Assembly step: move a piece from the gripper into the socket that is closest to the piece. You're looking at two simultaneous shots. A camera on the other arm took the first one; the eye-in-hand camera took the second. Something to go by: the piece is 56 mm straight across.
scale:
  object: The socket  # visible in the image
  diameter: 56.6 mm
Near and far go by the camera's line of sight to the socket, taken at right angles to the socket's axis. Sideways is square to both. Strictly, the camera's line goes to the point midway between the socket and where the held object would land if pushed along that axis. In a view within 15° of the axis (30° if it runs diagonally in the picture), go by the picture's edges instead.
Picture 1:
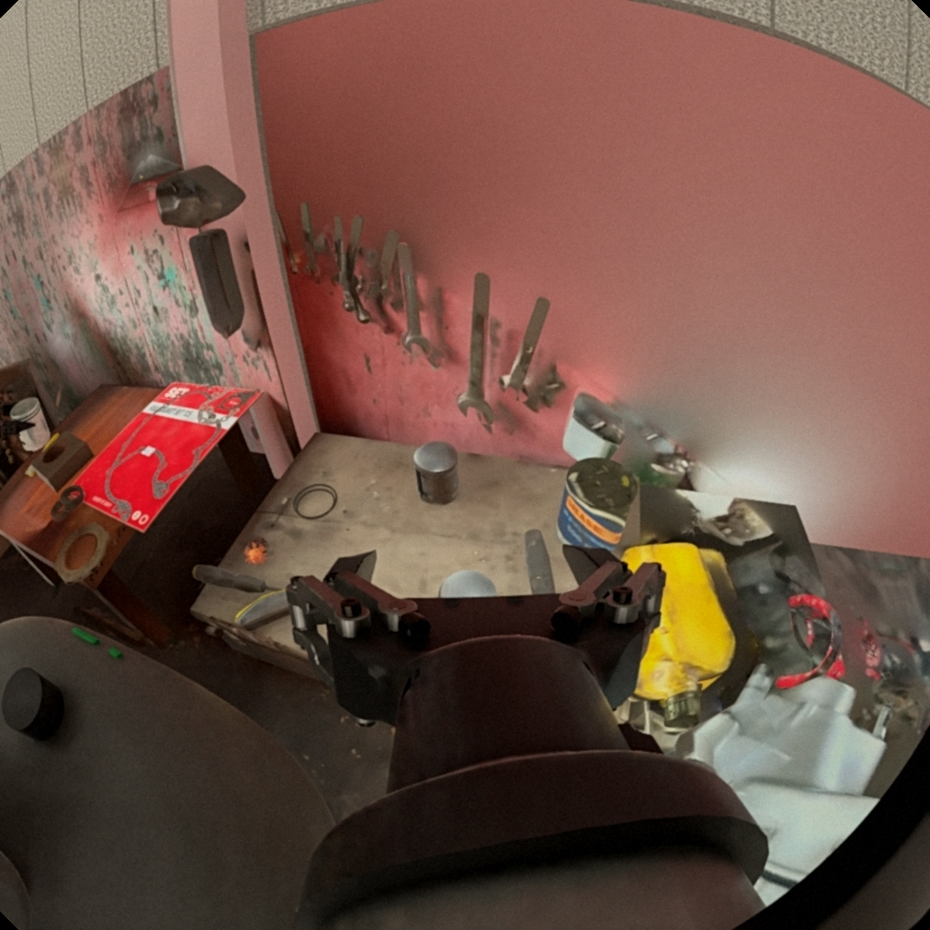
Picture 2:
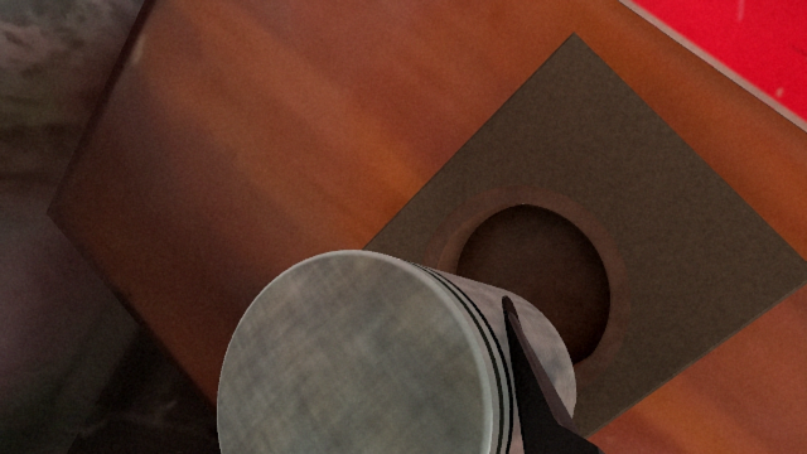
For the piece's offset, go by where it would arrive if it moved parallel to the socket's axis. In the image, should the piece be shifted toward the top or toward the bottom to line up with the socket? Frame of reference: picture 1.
Toward the top
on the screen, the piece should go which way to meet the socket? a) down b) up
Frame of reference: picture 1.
b
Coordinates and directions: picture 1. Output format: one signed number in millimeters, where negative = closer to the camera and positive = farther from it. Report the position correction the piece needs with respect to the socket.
-14
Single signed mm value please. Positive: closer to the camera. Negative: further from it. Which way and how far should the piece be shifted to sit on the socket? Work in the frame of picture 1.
14
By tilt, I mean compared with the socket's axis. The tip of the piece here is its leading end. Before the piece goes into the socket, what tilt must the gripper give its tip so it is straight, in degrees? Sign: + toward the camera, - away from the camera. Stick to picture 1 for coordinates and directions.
+8°
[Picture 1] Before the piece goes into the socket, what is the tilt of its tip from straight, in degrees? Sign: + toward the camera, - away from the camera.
-8°
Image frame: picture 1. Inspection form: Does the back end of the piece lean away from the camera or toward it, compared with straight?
The back end leans 8° toward the camera.
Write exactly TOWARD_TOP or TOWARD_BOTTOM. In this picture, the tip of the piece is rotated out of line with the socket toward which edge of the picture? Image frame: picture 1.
TOWARD_BOTTOM
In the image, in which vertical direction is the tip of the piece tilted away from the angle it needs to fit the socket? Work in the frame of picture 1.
Down
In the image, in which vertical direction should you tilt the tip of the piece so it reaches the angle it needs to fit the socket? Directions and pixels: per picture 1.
Up
